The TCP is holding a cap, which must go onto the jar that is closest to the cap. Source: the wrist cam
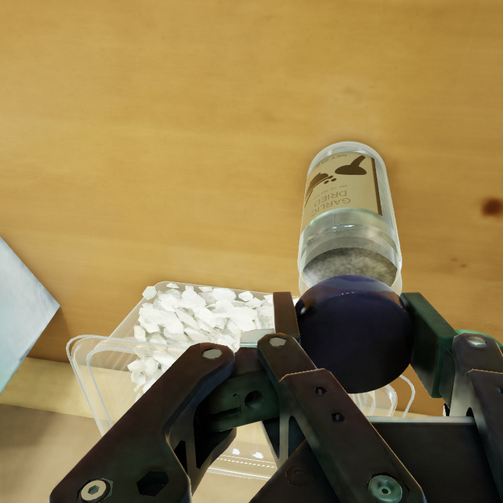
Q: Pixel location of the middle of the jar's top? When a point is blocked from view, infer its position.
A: (348, 273)
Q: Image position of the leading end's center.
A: (348, 325)
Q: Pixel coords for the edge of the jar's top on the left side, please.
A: (302, 273)
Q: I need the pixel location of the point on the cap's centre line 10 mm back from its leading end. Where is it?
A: (351, 341)
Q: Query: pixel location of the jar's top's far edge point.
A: (349, 305)
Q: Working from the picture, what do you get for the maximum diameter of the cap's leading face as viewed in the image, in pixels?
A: 118 px
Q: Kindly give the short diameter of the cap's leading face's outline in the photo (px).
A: 97 px
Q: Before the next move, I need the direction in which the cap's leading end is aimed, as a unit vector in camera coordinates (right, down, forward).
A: [0.08, -0.41, 0.91]
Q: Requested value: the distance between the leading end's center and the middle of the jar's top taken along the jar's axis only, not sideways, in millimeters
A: 19 mm
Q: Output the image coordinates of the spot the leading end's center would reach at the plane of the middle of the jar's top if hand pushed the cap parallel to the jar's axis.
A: (347, 291)
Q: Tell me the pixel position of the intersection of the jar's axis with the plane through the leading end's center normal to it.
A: (349, 307)
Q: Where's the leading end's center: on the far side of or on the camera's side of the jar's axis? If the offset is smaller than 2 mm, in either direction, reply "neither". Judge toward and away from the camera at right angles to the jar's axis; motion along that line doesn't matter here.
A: far side
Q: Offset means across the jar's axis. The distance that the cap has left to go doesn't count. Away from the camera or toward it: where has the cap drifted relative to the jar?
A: Away from it
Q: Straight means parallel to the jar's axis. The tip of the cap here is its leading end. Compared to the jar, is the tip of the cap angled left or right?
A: Left.
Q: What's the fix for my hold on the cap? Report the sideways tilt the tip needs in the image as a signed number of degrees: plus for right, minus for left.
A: 6°
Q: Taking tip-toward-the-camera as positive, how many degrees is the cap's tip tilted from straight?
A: -14 degrees
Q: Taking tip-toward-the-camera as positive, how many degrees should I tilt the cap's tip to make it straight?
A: 14 degrees
